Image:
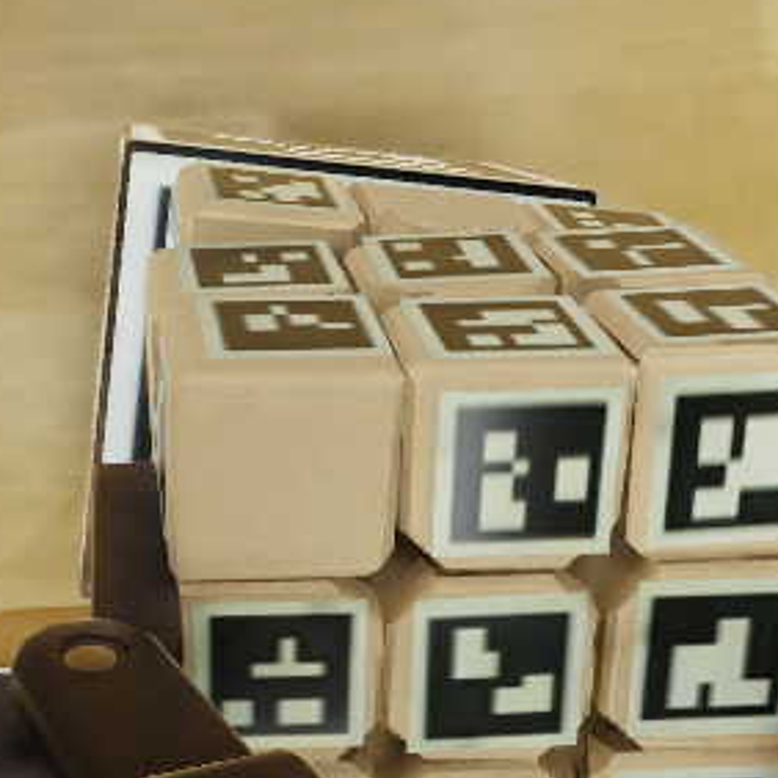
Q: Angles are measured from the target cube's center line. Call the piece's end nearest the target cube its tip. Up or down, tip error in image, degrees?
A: Up 11°

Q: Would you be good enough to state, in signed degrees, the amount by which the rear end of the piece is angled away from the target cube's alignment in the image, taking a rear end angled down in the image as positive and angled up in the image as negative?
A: +11°

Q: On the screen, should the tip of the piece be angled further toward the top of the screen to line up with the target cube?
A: No

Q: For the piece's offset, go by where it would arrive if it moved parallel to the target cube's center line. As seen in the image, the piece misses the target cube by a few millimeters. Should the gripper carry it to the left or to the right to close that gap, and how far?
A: To the left, 6 mm

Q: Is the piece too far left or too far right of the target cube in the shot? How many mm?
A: Right, 6 mm

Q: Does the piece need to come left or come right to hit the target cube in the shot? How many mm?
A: Left, 6 mm

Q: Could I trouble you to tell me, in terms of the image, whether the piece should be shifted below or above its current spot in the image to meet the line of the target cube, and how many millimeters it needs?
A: Above, 1 mm

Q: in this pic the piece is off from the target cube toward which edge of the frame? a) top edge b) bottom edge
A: b
